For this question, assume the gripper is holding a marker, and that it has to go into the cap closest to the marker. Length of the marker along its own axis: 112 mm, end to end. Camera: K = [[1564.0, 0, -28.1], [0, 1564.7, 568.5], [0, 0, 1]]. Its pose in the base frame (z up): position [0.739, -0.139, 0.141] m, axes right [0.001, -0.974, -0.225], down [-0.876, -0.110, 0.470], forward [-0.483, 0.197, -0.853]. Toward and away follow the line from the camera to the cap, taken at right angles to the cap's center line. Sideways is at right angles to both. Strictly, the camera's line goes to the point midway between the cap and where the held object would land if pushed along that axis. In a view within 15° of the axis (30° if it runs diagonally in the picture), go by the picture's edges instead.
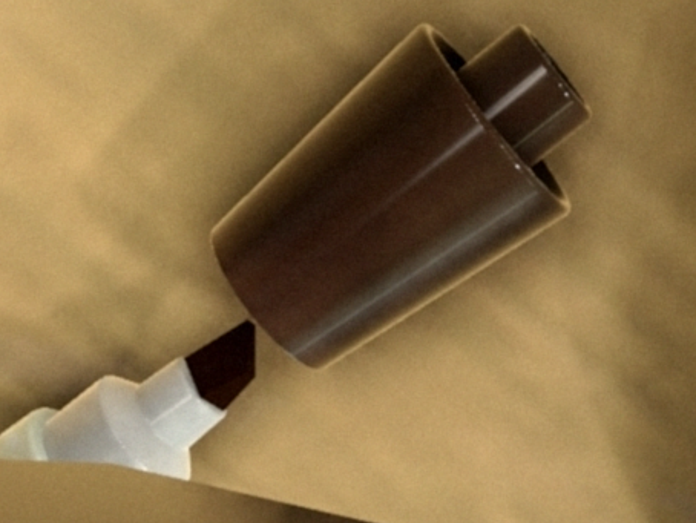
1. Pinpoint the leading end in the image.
(258,336)
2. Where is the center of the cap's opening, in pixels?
(268,299)
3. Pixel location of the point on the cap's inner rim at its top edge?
(218,235)
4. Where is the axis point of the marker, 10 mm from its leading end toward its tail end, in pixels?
(172,404)
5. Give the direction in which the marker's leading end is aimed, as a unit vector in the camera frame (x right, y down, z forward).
[0.69, -0.54, -0.49]
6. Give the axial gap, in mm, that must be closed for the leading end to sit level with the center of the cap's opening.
2.8 mm
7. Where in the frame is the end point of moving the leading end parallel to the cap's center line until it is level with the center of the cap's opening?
(283,316)
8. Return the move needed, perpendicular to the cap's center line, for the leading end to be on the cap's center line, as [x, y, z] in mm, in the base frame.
[1.4, 1.4, 0.0]
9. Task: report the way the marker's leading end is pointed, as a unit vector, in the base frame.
[0.71, -0.71, 0.01]
